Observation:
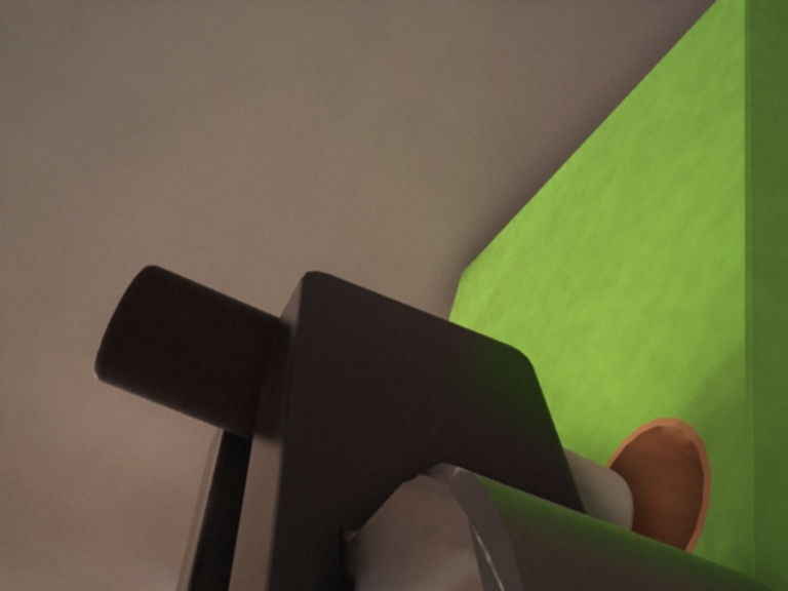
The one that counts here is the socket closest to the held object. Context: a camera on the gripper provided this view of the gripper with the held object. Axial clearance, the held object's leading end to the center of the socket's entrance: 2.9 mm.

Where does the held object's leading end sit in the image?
[599, 526]
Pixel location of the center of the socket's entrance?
[642, 505]
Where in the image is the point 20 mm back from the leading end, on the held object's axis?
[404, 437]
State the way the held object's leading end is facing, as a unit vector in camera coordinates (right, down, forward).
[0.88, 0.44, 0.20]
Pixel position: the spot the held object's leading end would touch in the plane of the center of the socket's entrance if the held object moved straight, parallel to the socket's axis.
[626, 538]
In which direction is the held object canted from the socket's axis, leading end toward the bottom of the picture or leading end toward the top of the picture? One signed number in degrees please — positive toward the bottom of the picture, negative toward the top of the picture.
1
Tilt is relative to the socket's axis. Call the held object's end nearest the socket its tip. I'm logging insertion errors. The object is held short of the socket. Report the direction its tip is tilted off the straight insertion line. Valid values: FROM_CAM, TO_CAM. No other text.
FROM_CAM
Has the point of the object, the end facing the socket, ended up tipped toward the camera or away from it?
Away from it
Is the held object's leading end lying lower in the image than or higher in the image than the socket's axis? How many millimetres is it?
3.2 mm lower
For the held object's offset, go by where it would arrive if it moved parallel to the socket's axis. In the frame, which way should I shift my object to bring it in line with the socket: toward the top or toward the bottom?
top
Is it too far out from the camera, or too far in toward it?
Too far out from the camera, 0.6 mm.
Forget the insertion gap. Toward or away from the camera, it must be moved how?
Toward the camera
